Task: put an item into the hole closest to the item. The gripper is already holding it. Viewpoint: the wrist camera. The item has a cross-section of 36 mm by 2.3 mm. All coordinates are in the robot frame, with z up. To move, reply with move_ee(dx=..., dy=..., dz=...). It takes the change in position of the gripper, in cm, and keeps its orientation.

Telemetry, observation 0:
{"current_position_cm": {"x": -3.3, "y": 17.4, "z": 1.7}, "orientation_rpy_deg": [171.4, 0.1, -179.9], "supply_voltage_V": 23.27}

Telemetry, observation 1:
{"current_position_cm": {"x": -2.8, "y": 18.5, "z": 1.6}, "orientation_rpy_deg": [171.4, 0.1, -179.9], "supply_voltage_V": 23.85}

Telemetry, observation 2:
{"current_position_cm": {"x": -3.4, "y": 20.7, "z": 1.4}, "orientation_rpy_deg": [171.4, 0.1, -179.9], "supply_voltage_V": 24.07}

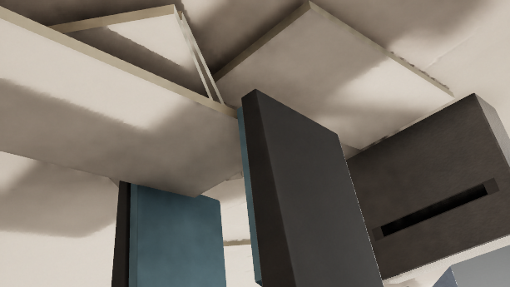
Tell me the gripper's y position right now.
20.7
